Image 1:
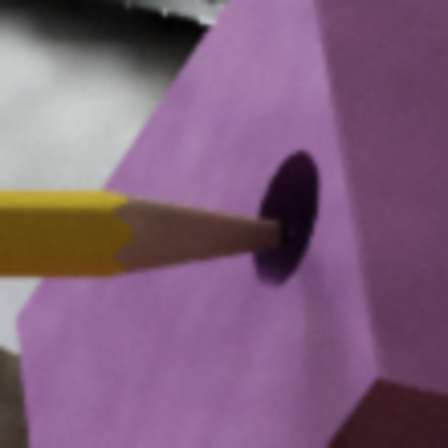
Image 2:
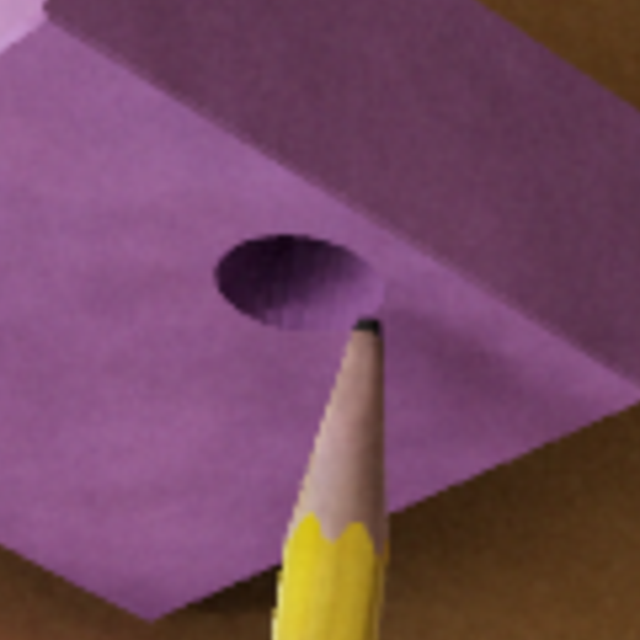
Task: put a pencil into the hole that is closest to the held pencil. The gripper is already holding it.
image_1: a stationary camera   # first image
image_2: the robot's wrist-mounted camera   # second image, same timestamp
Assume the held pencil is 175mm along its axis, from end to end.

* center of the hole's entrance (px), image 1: (286, 220)
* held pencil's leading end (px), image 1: (292, 235)
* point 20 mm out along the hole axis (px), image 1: (77, 168)
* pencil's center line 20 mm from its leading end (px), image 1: (72, 235)
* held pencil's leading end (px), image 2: (370, 316)
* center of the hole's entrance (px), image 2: (299, 284)
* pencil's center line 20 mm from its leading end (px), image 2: (326, 592)
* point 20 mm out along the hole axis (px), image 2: (253, 533)
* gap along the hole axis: 1.4 mm
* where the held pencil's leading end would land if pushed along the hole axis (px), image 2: (372, 300)
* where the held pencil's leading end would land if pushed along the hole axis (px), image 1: (307, 239)

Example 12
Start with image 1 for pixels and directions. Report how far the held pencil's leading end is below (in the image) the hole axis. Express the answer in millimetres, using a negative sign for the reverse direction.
1.1

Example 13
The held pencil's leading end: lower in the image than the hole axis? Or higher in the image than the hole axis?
lower

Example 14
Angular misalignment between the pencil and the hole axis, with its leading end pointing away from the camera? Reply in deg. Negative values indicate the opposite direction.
-1

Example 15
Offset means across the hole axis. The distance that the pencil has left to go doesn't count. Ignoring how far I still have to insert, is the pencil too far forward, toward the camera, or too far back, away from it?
It's too far forward.

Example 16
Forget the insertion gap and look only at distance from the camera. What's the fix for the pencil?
Move it away from the camera.
